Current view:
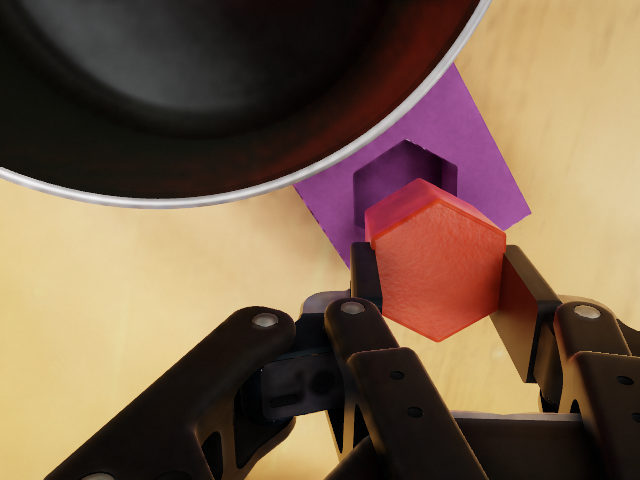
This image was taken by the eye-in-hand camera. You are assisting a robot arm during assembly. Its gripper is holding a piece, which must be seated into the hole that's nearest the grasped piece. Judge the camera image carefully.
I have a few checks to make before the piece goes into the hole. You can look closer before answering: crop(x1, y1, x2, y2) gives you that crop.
crop(210, 130, 550, 470)
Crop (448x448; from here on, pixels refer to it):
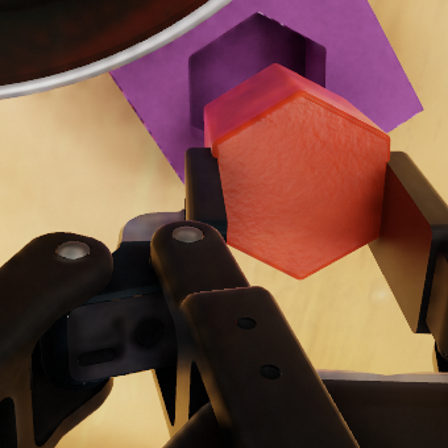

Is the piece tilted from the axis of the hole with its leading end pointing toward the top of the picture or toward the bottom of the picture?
down

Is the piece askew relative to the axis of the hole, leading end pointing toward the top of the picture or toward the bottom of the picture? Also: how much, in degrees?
3° down

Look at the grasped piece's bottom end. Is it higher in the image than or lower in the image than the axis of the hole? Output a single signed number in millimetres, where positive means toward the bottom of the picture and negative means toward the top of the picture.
+11

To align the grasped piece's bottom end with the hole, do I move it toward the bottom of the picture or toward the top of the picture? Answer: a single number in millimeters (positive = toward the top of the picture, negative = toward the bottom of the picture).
+11

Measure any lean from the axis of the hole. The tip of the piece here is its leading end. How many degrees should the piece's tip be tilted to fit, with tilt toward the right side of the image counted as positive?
-9°

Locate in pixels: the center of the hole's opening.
(258, 92)

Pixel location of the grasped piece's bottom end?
(274, 142)

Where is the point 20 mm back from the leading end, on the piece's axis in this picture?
(286, 163)

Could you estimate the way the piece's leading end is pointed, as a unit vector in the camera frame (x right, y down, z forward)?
[0.03, -0.25, 0.97]

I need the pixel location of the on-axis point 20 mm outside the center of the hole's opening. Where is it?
(280, 110)

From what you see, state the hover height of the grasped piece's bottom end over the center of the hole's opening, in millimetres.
10

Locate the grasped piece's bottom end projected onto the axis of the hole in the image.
(268, 101)

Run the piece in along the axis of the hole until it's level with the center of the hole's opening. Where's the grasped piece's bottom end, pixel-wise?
(264, 131)
